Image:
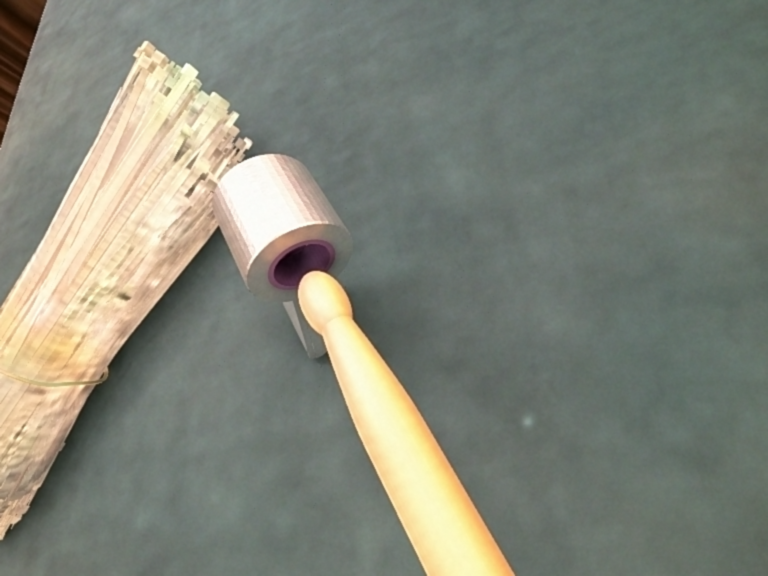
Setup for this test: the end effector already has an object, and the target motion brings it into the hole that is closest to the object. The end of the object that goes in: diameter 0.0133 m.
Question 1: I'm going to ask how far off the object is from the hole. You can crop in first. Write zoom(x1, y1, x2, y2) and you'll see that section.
zoom(200, 190, 410, 400)
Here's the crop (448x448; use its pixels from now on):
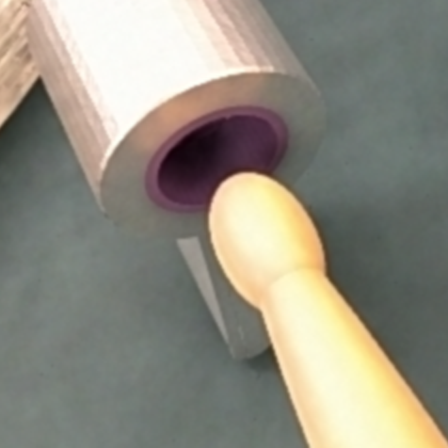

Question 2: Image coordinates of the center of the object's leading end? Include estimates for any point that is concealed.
(234, 183)

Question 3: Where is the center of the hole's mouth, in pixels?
(219, 161)

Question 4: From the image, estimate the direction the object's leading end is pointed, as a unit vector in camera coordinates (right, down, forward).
[-0.47, -0.73, 0.50]

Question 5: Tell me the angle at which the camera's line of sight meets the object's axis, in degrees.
54°

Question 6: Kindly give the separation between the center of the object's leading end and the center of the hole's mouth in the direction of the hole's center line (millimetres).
4.3 mm

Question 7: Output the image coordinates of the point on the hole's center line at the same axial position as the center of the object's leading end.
(231, 183)

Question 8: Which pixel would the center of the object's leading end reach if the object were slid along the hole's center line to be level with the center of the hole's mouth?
(222, 161)

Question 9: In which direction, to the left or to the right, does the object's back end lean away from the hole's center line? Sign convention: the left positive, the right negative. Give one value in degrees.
1

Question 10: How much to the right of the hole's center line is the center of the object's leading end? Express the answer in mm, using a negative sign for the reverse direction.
0.4

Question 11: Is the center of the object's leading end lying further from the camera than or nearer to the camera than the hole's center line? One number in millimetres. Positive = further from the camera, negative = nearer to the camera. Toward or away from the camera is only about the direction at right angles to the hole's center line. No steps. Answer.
0.3

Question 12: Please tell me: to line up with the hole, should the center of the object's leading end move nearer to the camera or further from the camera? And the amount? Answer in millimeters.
nearer, 0.3 mm

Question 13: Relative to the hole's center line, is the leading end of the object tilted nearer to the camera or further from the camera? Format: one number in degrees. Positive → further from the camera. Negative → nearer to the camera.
2

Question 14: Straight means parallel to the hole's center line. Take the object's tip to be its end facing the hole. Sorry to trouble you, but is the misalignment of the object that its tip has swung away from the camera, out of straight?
Yes
